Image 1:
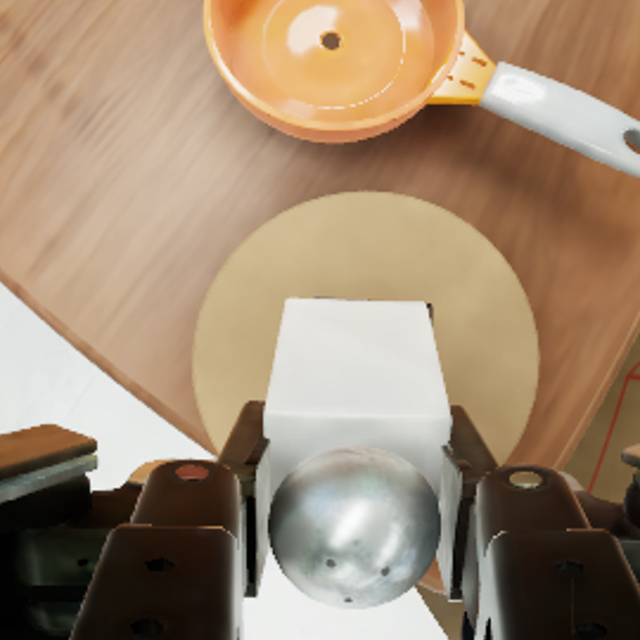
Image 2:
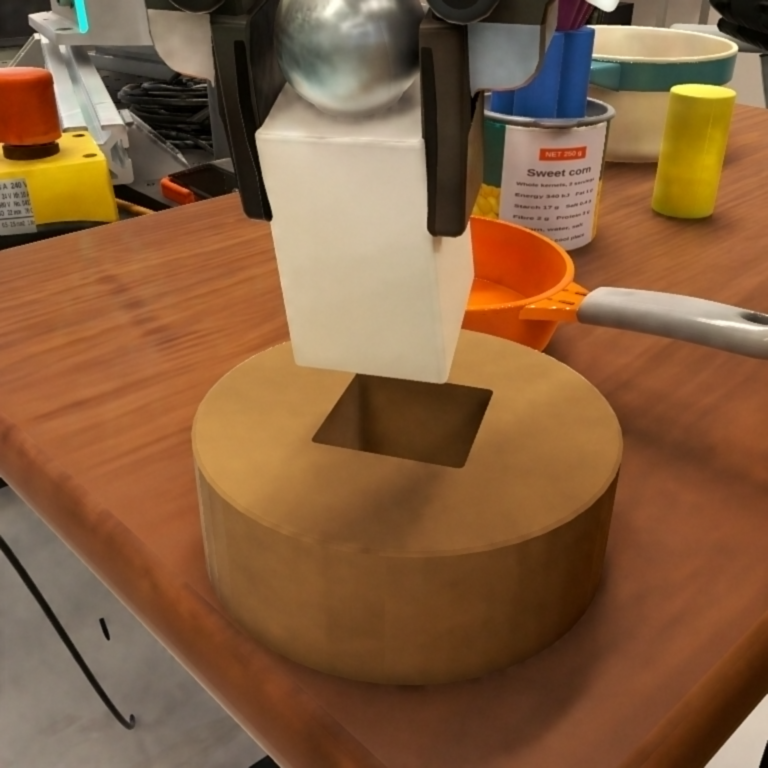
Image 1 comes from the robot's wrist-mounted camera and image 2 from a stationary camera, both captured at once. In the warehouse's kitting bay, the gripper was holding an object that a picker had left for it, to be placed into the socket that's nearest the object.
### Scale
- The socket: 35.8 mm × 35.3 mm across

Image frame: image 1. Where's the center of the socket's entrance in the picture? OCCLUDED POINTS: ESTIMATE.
(368, 362)
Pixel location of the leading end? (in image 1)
(353, 365)
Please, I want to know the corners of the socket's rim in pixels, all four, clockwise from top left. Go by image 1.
(310, 295), (433, 303), (426, 427), (300, 420)
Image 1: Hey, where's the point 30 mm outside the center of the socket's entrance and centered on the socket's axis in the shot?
(374, 364)
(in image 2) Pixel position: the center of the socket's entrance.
(406, 414)
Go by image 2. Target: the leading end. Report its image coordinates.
(387, 319)
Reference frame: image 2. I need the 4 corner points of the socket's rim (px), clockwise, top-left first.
(359, 369), (494, 390), (463, 469), (309, 441)
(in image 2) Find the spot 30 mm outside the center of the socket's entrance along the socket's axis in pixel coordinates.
(409, 298)
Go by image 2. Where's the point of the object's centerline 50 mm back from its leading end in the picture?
(362, 126)
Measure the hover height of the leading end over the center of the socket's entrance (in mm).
24.6 mm
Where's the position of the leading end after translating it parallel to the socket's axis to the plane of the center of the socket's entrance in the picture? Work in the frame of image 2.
(386, 412)
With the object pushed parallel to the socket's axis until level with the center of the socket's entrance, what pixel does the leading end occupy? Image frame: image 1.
(351, 363)
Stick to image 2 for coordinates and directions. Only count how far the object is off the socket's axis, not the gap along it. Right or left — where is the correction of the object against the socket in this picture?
Right
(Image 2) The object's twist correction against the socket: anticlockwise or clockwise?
The twist correction is clockwise.
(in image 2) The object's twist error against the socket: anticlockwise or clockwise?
The twist error is anticlockwise.
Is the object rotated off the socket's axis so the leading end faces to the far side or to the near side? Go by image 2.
Far side
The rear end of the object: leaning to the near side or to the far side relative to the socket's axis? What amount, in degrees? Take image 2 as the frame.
Near side, 20 deg
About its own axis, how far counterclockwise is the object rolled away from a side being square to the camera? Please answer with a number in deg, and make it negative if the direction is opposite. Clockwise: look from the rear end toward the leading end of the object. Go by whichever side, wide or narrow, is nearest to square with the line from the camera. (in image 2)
-19
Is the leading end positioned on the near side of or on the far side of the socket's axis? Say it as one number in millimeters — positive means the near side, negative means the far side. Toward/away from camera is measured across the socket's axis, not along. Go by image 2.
-0.6
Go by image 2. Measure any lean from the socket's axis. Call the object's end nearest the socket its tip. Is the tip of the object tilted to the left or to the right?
The tip is tilted to the right.
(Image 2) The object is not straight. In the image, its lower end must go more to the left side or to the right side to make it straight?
left
